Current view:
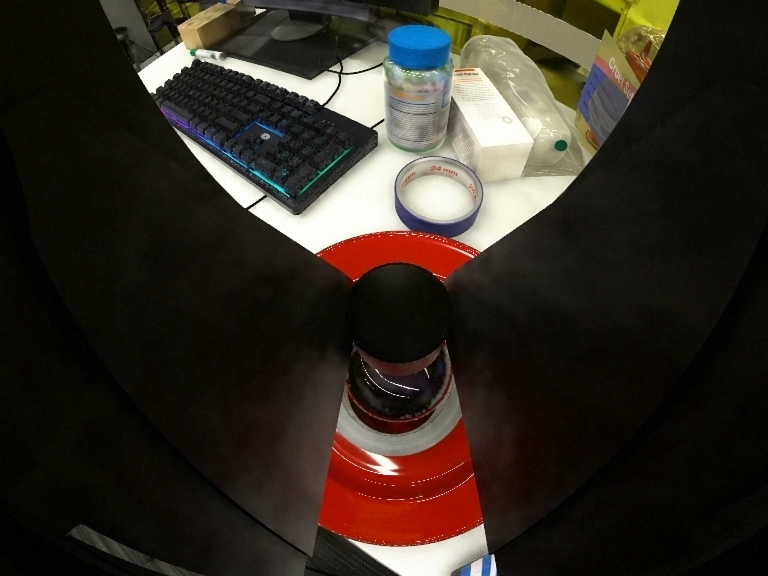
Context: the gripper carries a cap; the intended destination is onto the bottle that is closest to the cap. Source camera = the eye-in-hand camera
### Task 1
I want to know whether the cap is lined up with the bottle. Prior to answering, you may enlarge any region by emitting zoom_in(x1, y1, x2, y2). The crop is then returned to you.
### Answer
zoom_in(290, 240, 450, 400)
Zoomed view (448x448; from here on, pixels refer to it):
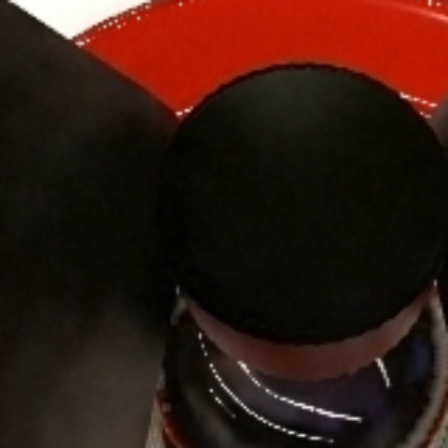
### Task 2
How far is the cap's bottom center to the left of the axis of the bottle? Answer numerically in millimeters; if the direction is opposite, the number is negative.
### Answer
+0.3
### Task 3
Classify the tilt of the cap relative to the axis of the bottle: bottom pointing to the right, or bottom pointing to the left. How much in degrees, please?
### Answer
Right, 1 degree
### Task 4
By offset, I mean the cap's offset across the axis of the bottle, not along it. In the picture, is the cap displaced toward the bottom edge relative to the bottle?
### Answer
Yes
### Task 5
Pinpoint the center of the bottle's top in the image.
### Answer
[304, 318]
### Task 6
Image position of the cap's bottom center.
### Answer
[306, 256]
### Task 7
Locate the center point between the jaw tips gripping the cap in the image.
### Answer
[293, 152]
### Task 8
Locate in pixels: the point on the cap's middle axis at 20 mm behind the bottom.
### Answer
[306, 191]
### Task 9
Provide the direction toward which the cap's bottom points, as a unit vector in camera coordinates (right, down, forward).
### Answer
[0.04, 0.39, 0.92]
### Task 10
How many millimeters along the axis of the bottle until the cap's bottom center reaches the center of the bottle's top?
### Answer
Hard to tell from nearly end-on: roughly 42 to 58 mm. A look from the side would help.
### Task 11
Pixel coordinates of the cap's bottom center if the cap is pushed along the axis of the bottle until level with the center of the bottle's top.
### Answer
[302, 336]
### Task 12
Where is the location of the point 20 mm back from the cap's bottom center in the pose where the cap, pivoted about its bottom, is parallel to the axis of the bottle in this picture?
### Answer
[308, 193]
